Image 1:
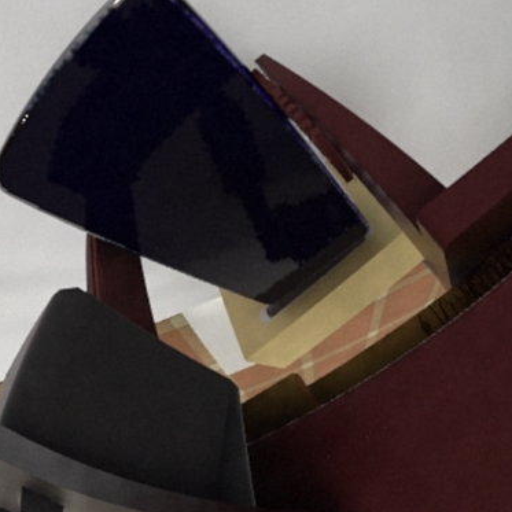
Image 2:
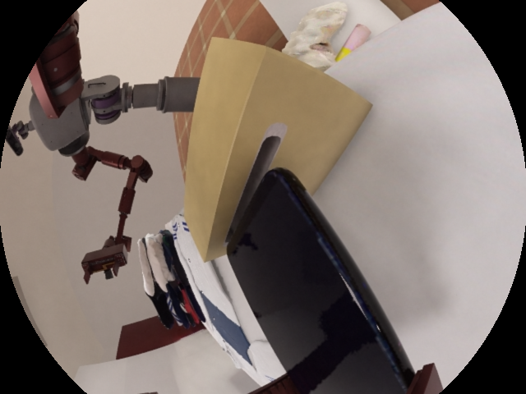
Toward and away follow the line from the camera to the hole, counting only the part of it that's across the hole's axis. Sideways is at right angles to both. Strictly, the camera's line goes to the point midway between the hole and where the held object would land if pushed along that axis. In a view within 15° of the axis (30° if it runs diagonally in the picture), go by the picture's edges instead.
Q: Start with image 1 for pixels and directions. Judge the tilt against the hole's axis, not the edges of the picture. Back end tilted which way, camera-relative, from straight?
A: Toward the camera.
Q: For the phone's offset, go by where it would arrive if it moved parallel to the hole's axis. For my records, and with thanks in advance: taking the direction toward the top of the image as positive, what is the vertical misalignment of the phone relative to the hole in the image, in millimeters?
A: +5.8 mm
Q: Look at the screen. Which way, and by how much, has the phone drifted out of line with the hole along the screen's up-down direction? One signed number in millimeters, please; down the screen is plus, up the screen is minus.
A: -5.8 mm
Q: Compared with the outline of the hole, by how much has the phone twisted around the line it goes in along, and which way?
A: Clockwise, 2°.
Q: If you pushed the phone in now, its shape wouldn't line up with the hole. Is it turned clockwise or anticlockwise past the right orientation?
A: It's turned clockwise past it.
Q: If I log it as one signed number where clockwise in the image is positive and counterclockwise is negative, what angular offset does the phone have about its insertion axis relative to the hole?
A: 2°
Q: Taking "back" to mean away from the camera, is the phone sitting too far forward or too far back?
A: too far forward
